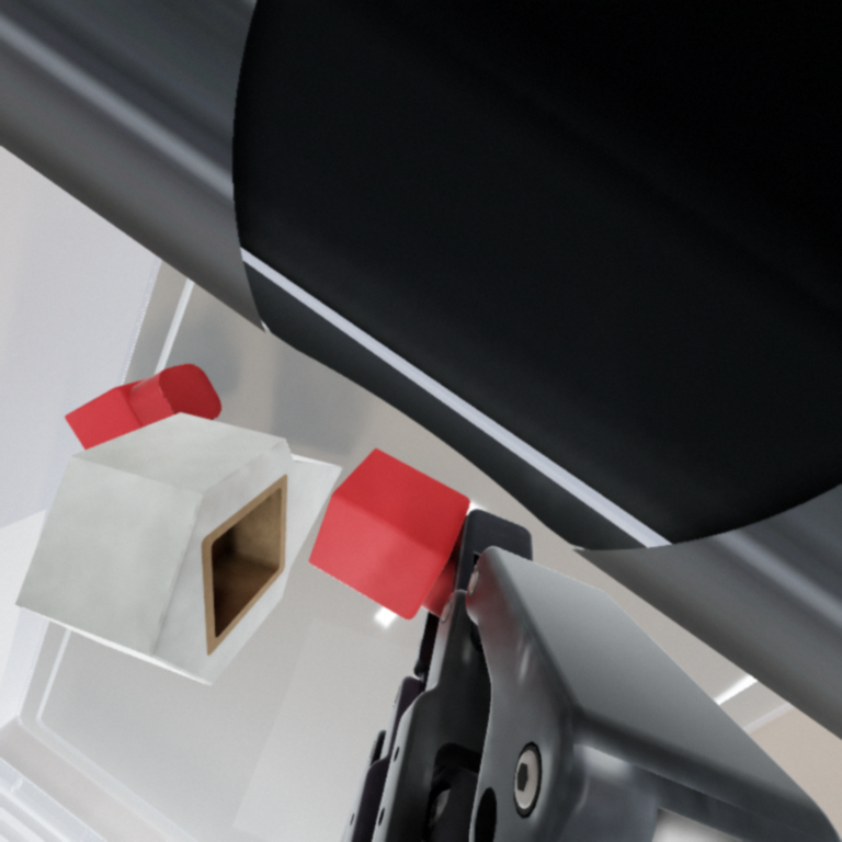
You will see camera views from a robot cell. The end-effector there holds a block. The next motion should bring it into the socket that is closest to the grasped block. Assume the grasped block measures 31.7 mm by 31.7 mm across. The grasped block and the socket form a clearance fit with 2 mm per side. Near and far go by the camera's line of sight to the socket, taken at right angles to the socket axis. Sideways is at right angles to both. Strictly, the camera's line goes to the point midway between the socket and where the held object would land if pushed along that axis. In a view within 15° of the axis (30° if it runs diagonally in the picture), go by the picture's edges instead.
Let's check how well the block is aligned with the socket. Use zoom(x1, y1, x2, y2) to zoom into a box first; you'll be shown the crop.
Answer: zoom(100, 260, 520, 680)
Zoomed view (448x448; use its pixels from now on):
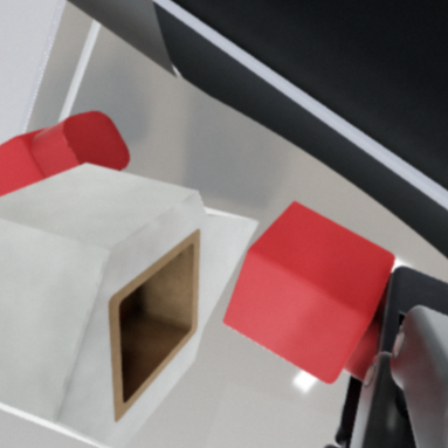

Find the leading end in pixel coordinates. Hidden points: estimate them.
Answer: (259, 259)

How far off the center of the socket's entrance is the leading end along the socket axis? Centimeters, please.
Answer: 2.4 cm

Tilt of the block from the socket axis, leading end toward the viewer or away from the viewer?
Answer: Toward

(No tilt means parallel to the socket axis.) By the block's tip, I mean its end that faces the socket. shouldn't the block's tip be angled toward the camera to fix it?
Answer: no

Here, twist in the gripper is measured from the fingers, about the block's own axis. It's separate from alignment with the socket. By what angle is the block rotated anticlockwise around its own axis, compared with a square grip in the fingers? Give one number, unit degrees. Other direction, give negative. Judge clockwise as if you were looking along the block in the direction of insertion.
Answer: 0

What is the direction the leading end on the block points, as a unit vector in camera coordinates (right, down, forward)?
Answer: [-0.88, -0.46, 0.12]

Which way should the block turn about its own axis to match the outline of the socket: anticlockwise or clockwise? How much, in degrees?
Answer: 5° clockwise

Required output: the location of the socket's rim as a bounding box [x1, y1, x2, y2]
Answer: [118, 241, 194, 405]

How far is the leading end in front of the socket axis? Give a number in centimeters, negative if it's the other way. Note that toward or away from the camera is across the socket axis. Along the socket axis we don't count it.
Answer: -0.1

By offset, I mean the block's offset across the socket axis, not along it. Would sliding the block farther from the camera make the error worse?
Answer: Yes

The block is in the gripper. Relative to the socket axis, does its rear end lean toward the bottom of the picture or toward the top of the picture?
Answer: Down

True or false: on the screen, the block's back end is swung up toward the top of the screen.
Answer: False

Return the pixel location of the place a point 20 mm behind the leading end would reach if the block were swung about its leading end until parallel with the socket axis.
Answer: (319, 275)

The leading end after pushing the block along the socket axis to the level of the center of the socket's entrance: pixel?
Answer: (192, 240)

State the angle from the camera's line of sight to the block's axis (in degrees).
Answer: 79

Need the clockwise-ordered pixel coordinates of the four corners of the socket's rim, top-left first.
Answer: (118, 302), (194, 241), (192, 328), (123, 405)

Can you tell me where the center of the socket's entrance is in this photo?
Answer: (161, 317)
